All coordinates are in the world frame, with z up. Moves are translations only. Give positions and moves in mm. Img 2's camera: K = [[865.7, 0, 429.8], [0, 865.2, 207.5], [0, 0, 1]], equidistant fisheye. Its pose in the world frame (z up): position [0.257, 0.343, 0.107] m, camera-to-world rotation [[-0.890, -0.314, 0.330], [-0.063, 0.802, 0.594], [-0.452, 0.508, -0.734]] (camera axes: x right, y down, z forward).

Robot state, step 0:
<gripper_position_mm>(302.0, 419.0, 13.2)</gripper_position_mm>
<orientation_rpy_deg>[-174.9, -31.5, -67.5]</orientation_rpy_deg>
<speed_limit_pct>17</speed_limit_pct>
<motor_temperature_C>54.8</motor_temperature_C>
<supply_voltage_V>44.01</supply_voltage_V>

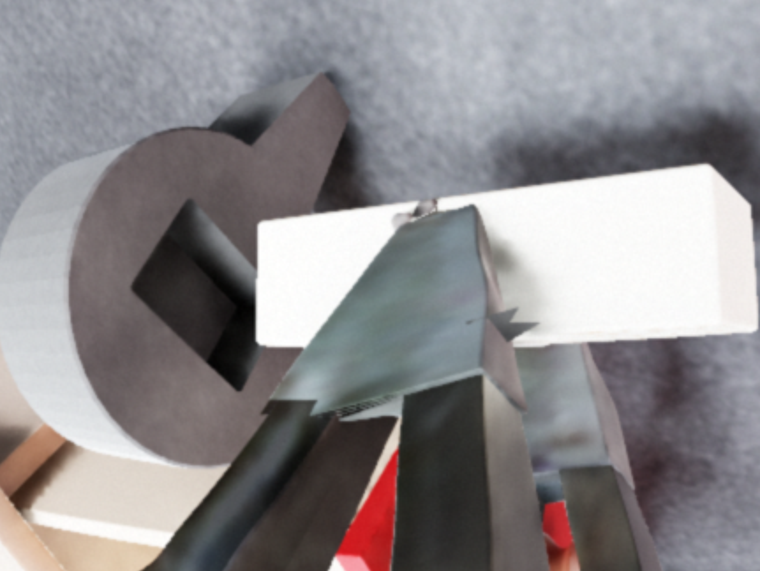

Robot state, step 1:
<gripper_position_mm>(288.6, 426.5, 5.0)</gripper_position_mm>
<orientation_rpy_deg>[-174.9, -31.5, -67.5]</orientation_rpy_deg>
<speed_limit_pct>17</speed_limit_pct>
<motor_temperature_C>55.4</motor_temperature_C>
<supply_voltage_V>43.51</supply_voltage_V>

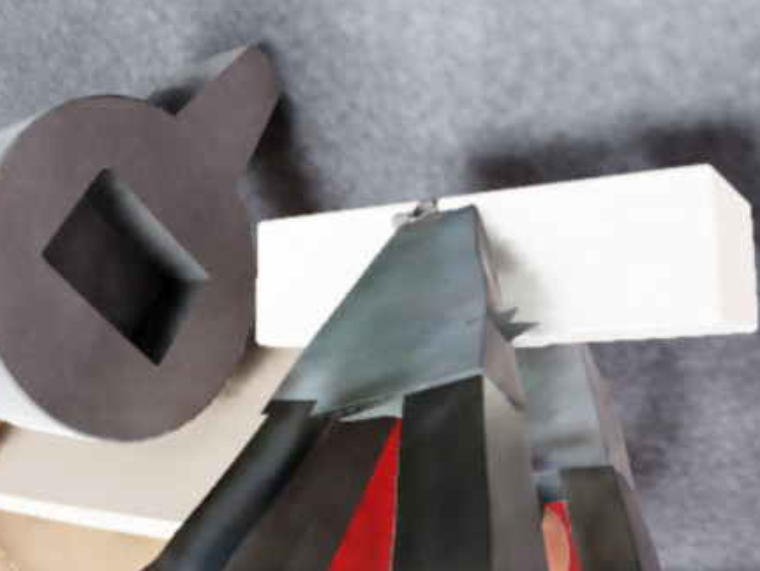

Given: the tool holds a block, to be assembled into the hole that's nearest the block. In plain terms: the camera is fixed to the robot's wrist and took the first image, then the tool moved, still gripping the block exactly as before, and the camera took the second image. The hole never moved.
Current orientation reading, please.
[-174.9, -31.5, -67.5]
